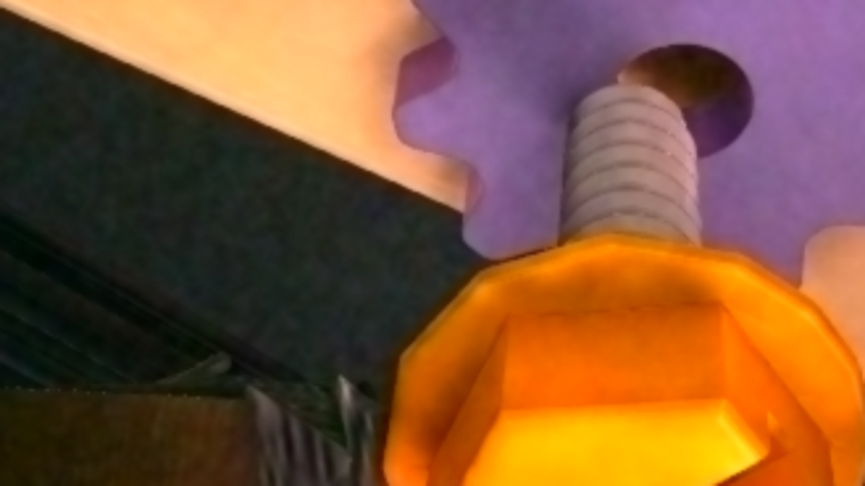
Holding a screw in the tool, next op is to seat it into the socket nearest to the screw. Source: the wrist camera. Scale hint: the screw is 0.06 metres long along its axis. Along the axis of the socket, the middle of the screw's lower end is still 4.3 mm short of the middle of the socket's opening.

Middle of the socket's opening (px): (681, 105)
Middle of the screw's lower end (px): (626, 133)
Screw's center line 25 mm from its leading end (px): (624, 275)
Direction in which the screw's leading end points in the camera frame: [0.01, -0.52, 0.85]
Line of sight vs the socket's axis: 36 deg
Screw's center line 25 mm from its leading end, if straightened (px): (629, 318)
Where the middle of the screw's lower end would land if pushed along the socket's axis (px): (625, 105)

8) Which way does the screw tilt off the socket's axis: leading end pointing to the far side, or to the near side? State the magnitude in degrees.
10 deg to the far side
